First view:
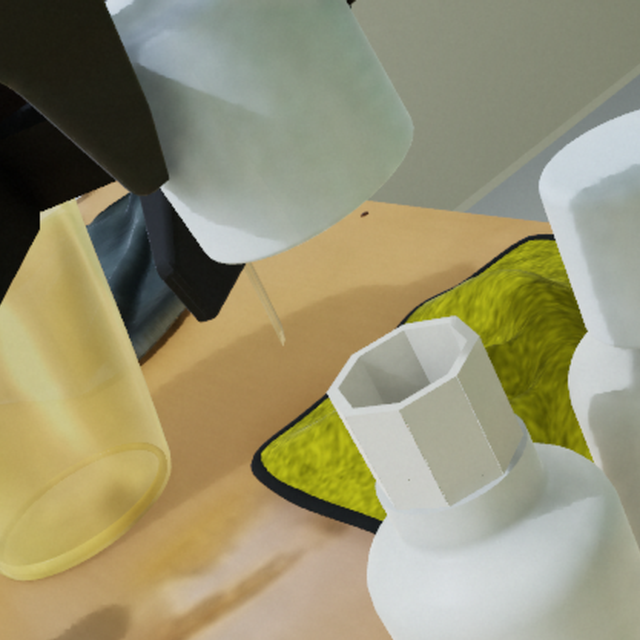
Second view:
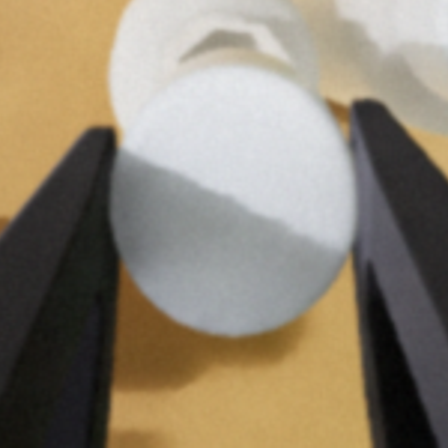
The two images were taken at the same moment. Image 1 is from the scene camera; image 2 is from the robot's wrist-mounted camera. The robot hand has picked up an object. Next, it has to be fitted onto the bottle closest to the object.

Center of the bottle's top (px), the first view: (401, 363)
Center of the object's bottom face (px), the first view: (308, 187)
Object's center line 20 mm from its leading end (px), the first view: (194, 5)
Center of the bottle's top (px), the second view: (231, 88)
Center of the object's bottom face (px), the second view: (234, 158)
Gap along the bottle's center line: 26 mm
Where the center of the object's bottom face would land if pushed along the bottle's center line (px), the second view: (216, 129)
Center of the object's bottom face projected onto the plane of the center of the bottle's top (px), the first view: (407, 386)
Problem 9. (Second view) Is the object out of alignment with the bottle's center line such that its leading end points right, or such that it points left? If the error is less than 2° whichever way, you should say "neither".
Right
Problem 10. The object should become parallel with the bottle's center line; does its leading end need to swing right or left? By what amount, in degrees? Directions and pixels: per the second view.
Left, 6°
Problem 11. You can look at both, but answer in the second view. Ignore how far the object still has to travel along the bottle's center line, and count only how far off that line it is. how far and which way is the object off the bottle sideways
2 mm left
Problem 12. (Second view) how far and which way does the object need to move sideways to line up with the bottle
2 mm right
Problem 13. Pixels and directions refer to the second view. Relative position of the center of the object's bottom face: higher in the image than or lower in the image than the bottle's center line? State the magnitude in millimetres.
Lower, 6 mm
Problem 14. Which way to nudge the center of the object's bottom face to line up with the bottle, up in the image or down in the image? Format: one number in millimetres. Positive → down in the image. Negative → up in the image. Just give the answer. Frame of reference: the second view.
-6
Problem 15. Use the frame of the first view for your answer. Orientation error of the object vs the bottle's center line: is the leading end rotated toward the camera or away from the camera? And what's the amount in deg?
Away, 2°
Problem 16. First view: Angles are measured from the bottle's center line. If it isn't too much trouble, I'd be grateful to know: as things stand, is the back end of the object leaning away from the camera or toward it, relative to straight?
Toward
